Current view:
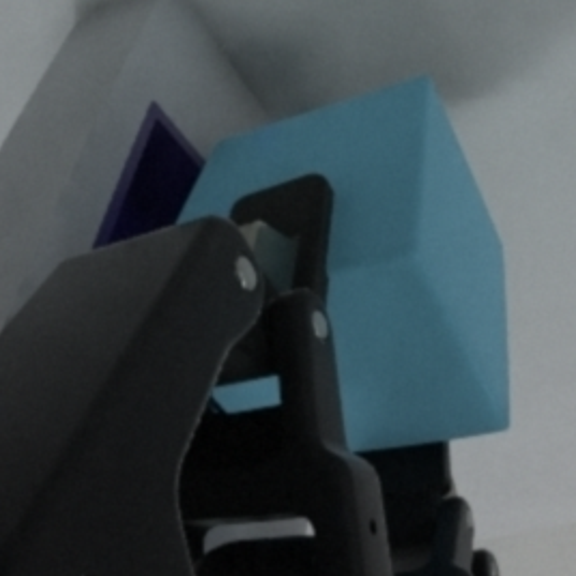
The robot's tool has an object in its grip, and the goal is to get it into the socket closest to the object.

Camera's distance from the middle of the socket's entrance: 17.0 cm
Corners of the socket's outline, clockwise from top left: (156, 116), (279, 255), (245, 450), (74, 333)
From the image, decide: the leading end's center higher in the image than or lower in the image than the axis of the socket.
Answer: Lower
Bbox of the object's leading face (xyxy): [130, 139, 313, 460]
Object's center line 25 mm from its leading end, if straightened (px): (329, 282)
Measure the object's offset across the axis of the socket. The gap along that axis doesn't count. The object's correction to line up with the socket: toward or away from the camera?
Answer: Toward
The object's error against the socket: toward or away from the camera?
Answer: Away
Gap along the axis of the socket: 4.7 mm
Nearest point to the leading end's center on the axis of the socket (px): (213, 285)
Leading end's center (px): (241, 298)
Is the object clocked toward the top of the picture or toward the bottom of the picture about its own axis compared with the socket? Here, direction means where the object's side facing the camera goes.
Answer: Up
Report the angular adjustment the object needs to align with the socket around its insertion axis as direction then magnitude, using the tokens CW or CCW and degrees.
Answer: CCW 11
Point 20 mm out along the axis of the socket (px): (267, 275)
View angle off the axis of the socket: 54°
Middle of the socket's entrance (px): (198, 288)
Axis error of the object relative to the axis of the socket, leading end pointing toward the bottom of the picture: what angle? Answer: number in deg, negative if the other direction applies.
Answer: 0
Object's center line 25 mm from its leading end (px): (330, 281)
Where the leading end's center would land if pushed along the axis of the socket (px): (225, 301)
